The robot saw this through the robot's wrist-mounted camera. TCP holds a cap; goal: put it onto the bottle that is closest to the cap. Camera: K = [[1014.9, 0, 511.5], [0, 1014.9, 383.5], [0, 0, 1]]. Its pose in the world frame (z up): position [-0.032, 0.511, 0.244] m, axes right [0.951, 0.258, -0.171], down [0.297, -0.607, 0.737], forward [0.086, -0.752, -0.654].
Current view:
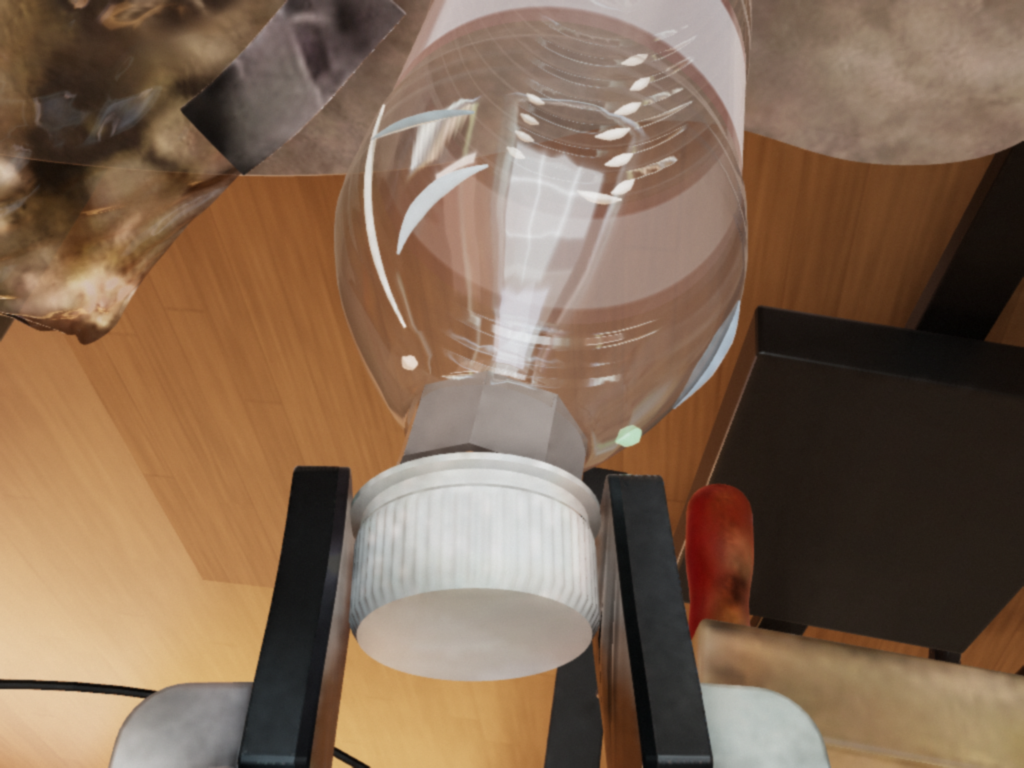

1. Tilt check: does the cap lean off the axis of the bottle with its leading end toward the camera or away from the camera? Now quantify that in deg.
Toward, 3 degrees
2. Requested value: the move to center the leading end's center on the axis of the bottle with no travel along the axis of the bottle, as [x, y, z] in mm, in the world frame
[0.5, -2.8, 0.0]
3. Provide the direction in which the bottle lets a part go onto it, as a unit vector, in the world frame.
[0.00, 0.00, -1.00]
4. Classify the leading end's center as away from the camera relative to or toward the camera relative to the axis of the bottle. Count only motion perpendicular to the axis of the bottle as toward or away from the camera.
Toward
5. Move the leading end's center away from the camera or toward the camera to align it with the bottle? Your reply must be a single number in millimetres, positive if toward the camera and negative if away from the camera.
-2.9
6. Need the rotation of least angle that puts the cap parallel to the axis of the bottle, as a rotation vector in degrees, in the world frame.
[-2, -12, 0]
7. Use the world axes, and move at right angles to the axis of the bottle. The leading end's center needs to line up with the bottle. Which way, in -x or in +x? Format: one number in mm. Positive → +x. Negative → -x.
0.5
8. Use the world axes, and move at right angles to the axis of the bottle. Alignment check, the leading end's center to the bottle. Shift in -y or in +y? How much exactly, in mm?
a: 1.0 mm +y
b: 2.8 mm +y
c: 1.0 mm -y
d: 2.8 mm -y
d
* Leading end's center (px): (475, 517)
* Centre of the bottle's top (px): (480, 503)
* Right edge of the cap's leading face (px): (597, 524)
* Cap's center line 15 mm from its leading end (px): (474, 633)
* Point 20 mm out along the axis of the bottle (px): (446, 646)
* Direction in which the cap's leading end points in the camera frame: [-0.02, -0.80, 0.59]
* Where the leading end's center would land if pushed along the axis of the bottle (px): (481, 490)
